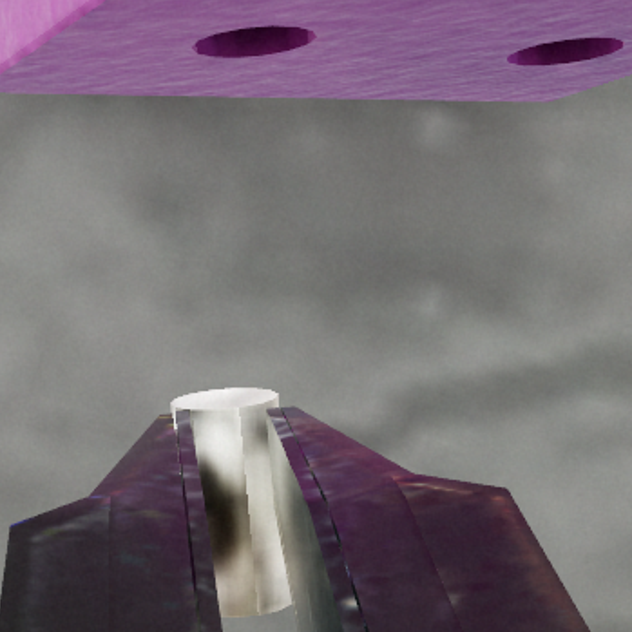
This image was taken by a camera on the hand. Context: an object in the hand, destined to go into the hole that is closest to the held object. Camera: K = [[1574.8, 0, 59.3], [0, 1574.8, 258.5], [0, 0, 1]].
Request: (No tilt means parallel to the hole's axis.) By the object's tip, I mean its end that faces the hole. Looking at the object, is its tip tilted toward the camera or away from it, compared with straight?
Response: toward
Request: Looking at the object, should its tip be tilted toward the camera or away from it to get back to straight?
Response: away
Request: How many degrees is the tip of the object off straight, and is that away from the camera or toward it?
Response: 11.5°, toward the camera
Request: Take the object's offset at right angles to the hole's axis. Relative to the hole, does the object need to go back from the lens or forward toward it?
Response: Forward toward the lens, 6.4 mm.
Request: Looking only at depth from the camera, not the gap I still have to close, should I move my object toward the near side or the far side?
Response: Toward the near side.
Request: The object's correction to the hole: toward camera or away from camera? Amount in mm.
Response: Toward camera, 6.4 mm.
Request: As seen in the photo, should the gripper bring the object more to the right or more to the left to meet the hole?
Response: It should bring it more to the right.
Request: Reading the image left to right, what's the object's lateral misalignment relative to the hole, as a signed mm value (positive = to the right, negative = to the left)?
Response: -4.9 mm
